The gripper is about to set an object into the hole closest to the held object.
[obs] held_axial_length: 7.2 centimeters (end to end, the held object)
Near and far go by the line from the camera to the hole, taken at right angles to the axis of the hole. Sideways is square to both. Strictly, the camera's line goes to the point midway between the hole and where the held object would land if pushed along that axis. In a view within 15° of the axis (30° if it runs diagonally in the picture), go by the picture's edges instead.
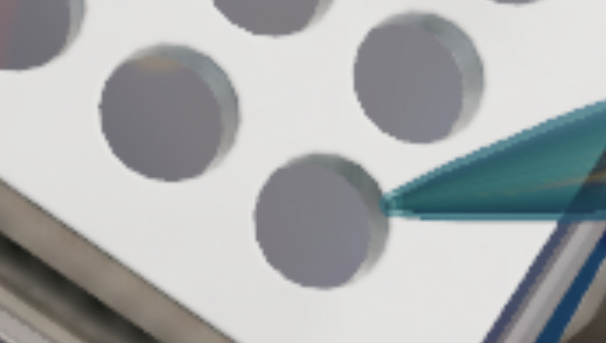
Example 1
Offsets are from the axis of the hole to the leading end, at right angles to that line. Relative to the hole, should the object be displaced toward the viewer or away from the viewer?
Toward the viewer
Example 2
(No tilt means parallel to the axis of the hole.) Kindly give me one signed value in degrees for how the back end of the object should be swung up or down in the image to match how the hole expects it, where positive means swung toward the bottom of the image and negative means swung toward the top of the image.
-6°
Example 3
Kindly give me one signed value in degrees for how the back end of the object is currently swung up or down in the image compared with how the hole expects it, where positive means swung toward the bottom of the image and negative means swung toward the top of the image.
+6°
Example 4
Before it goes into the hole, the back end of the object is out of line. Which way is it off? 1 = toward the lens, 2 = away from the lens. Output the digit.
2
